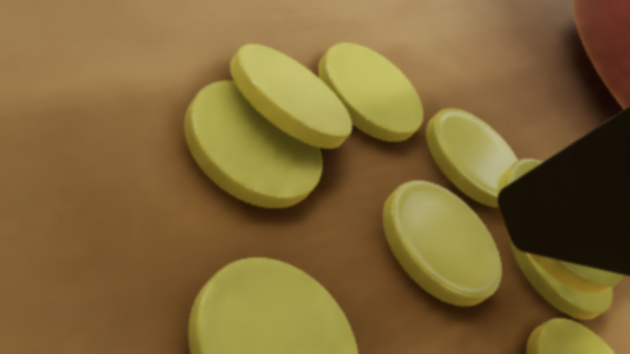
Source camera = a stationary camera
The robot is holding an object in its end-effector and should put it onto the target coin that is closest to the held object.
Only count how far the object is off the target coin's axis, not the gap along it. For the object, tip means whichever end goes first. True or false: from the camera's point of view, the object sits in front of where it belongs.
False
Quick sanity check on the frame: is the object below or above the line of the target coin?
Below
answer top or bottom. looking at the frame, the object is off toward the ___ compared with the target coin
bottom
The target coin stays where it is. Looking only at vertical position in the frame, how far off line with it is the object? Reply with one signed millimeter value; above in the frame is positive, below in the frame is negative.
-11 mm
